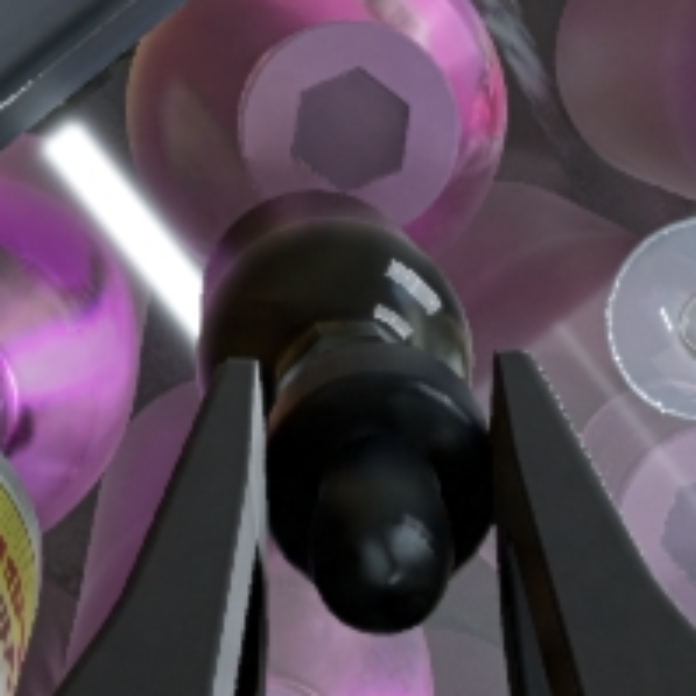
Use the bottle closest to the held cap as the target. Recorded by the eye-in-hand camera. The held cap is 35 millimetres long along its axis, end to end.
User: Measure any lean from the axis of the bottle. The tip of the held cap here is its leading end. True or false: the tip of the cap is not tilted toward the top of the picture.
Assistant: False
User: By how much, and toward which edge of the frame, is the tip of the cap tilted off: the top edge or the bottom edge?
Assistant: 4° toward the top edge
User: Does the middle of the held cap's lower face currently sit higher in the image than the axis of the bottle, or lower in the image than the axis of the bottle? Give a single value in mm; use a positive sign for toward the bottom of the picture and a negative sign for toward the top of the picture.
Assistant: -2
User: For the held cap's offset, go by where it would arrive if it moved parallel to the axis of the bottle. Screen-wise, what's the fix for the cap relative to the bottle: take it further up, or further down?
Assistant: Take it further down on the screen.
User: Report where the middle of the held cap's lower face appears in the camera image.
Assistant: (377, 449)
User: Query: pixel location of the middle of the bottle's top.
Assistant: (352, 406)
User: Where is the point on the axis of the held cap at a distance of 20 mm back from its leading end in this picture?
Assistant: (379, 520)
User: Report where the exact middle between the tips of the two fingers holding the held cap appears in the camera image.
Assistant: (376, 396)
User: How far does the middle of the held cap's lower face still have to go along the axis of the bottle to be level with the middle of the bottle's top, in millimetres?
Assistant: Unclear from nearly end-on: roughly 12 to 33 mm. A look from the side would help.
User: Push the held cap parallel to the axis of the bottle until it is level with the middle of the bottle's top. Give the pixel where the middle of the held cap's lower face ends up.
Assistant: (352, 386)
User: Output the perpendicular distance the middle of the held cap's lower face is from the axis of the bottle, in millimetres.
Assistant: 2
